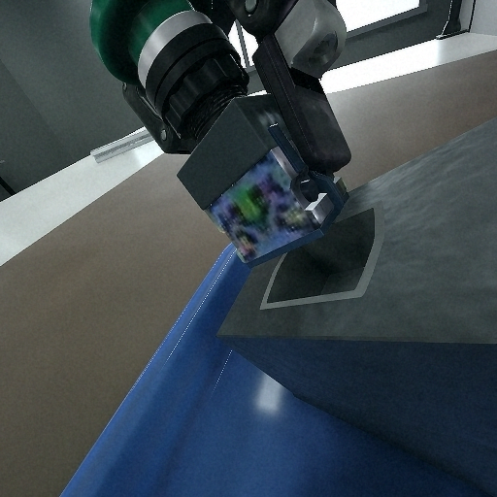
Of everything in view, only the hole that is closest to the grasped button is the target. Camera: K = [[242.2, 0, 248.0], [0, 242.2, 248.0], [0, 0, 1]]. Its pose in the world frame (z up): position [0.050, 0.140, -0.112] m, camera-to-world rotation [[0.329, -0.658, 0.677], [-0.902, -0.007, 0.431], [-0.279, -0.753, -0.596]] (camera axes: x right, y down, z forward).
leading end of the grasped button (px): (299, 233)
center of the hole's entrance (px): (316, 258)
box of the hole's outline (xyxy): [261, 204, 381, 304]
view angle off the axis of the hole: 60°
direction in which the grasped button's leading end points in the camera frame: [0.59, 0.80, 0.14]
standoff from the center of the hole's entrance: 11 mm
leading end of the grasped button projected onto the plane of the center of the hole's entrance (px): (319, 253)
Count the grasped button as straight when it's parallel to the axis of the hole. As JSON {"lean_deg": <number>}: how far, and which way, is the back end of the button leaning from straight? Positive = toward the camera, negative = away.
{"lean_deg": -11}
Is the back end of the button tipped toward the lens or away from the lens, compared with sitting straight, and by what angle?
Away from the lens, 11°
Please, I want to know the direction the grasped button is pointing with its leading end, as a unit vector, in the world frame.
[-0.24, -0.48, -0.85]
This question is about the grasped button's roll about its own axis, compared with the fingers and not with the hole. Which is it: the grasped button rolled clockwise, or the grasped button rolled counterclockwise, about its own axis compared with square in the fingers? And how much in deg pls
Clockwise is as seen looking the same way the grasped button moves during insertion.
counterclockwise, 4°
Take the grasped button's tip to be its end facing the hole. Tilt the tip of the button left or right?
Right
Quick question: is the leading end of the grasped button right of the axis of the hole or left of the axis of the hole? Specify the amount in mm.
right, 2 mm
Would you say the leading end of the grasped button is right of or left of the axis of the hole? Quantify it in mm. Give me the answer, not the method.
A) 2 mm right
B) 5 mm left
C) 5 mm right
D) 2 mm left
A
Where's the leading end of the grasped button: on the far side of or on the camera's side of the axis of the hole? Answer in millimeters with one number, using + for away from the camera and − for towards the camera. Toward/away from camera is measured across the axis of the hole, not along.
1
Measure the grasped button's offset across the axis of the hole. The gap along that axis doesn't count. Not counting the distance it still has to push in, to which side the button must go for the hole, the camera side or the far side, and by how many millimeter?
To the camera side, 1 mm.
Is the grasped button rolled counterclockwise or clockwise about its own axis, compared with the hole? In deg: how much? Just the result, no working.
counterclockwise, 6°
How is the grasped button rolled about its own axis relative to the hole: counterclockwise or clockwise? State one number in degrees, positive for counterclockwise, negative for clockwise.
6
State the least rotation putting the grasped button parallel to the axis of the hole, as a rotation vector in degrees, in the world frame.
[-2, -12, 7]
